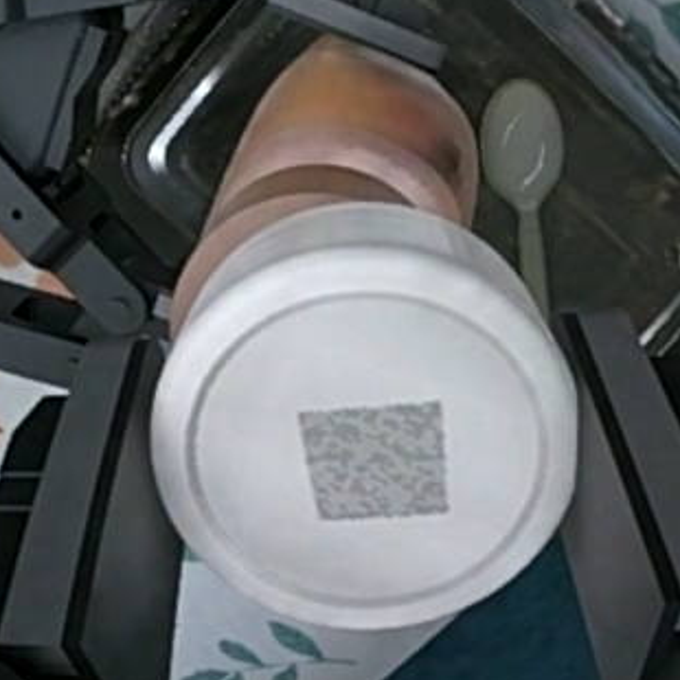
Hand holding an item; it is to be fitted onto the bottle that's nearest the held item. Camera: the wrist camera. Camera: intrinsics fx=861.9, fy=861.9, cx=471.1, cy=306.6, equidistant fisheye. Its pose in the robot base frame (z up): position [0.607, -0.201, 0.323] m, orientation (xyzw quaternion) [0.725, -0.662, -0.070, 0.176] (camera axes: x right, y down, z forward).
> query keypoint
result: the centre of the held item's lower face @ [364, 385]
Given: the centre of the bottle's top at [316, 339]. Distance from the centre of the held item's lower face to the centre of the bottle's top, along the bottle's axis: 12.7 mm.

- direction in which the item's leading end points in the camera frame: [-0.13, -0.33, 0.94]

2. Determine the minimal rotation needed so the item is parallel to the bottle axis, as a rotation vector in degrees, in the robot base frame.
[0, -1, 0]
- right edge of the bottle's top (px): [465, 343]
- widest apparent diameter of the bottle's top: 295 px
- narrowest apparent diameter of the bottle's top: 272 px

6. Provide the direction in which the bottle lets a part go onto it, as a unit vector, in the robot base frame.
[0.00, 0.00, -1.00]
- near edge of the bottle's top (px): [319, 191]
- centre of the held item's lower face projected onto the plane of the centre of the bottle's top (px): [362, 341]

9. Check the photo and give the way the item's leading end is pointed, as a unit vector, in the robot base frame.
[-0.02, -0.01, -1.00]
